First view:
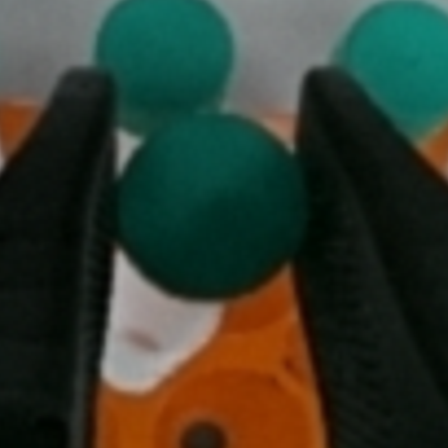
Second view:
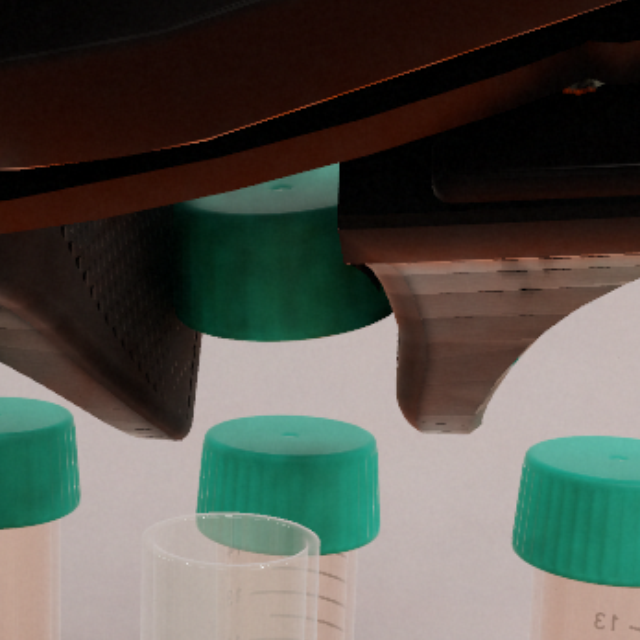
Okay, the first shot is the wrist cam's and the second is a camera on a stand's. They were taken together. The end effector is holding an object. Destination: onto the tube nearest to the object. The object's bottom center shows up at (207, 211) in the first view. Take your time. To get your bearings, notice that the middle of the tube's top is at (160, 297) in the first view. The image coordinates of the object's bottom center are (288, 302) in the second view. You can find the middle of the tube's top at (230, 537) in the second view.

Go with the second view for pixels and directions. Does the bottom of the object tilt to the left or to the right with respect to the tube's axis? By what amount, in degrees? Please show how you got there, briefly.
Bottom at (288, 302)
10 mm back along its center line: (281, 199)
If it were straight, that would be at (291, 196)
The difference has a component of 9.8 px to the left
At about 10.98 px/mm, that's 9.8 / 10.98 = 0.9 mm
Its rear end leans asin(0.9 / 10) = 5° that way, so its bottom points to the right
=> right, 5°

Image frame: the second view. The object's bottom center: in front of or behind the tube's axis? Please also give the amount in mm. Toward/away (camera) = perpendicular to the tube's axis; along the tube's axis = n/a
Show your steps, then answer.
Bottom at (288, 302), tube at (230, 537)
Gap along the axis ≈ 21.2 mm
Pushed straight on, it lands at (282, 518)
Its miss has a component of 21.0 px away from the viewer
Scale that way ≈ 3.31 px/mm
Offset = 21.0 / 3.31 = 6.3 mm
=> behind, 6.3 mm

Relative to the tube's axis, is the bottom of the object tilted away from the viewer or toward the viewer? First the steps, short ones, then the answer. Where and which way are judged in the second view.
If it were straight, the object would be seen about 80° from end-on
It's seen about 71° from end-on
Its rear end leans 80 - 71 = 9° toward the viewer, so its bottom points away from the viewer
=> away

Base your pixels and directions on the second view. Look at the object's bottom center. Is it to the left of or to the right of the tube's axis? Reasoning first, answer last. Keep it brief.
Bottom at (288, 302), tube at (230, 537)
Gap along the axis ≈ 21.2 mm
Pushed straight on, it lands at (282, 518)
Its miss has a component of 51.1 px to the right
Scale that way ≈ 10.6 px/mm
Offset = 51.1 / 10.6 = 4.8 mm
=> right
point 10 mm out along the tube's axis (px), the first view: (166, 286)
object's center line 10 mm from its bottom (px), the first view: (212, 205)
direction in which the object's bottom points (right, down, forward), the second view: [0.10, 0.93, 0.36]
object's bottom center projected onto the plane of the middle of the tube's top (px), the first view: (189, 246)
